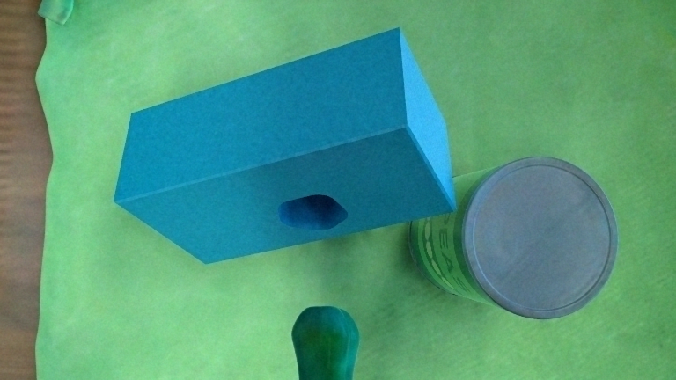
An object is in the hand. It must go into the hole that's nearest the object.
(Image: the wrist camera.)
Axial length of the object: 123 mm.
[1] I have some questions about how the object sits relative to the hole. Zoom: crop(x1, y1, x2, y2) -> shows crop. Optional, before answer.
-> crop(220, 120, 480, 380)
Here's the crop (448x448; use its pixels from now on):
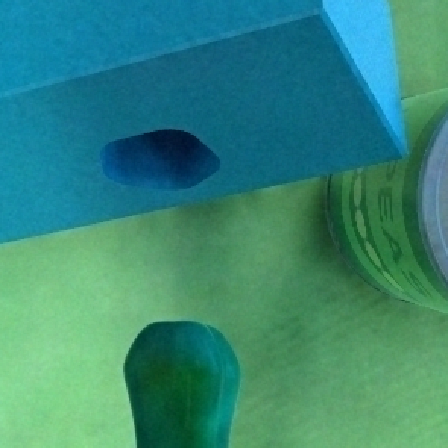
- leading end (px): (181, 323)
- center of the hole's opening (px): (160, 161)
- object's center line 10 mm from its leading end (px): (180, 392)
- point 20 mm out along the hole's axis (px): (158, 280)
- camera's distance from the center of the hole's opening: 17.0 cm
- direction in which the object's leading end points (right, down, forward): [0.00, -0.94, 0.34]
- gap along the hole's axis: 0.0240 m
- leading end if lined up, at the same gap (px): (158, 306)
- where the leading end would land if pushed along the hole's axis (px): (181, 181)
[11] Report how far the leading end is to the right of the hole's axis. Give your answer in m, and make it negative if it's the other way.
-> 0.0034
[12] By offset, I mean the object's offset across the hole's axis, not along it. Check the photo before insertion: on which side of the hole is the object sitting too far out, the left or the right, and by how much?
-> The right, 3.4 mm
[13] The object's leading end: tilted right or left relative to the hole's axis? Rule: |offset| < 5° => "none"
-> none
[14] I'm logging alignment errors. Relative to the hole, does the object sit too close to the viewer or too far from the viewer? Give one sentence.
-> It sits too far from the viewer.
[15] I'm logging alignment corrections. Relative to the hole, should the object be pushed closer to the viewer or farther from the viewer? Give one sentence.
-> It should be pushed closer to the viewer.
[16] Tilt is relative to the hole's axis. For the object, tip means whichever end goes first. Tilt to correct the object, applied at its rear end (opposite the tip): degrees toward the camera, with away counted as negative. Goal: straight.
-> 12°
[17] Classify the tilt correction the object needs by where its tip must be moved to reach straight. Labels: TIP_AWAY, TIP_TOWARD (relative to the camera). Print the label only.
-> TIP_AWAY
